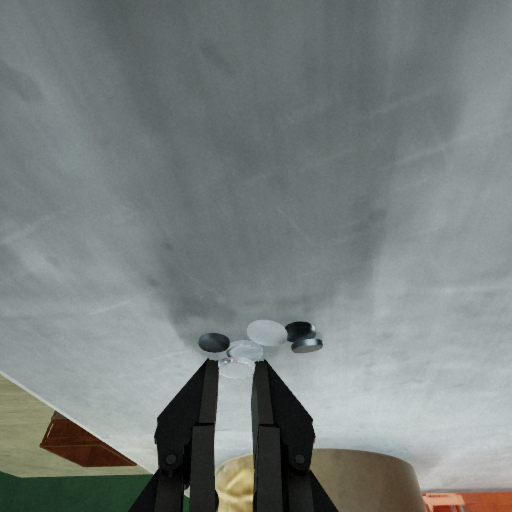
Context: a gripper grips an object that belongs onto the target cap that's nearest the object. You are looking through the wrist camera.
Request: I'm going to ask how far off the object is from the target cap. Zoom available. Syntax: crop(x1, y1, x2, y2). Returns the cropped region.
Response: crop(180, 310, 290, 420)
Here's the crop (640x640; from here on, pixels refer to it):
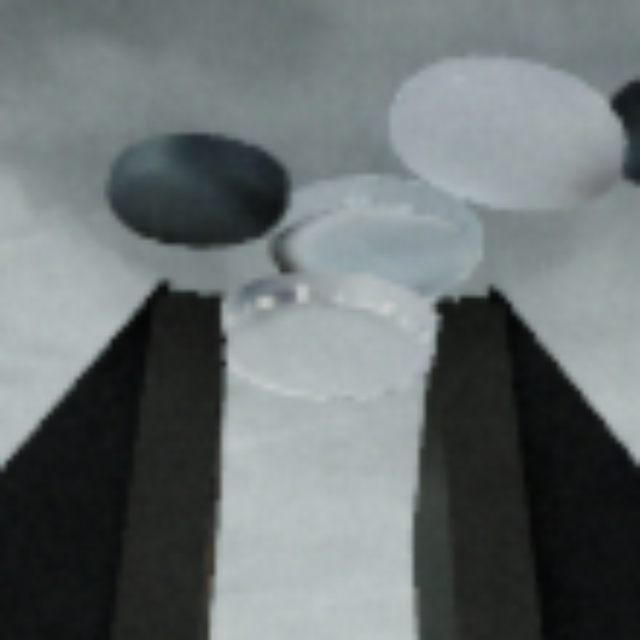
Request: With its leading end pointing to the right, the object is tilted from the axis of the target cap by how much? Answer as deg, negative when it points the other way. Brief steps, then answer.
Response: Leading end at (329, 324)
10 mm back along its center line: (321, 439)
If it were straight, that would be at (323, 439)
The difference has a component of 1.9 px to the left
At about 12.16 px/mm, that's 1.9 / 12.16 = 0.2 mm
Its back end leans asin(0.2 / 10) = 1° that way, so its leading end points to the right
So: 1
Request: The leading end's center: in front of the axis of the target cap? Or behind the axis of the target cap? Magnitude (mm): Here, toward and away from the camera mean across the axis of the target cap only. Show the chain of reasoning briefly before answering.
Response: Leading end at (329, 324), target cap at (374, 258)
Gap along the axis ≈ 7.3 mm
Pushed straight on, it lands at (333, 245)
Its miss has a component of 10.7 px toward the viewer
Scale that way ≈ 5.42 px/mm
Offset = 10.7 / 5.42 = 2.0 mm
So: 2.0 mm in front
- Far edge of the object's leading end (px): (328, 373)
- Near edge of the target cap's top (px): (377, 203)
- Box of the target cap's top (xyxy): [266, 204, 481, 308]
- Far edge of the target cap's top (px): (371, 308)
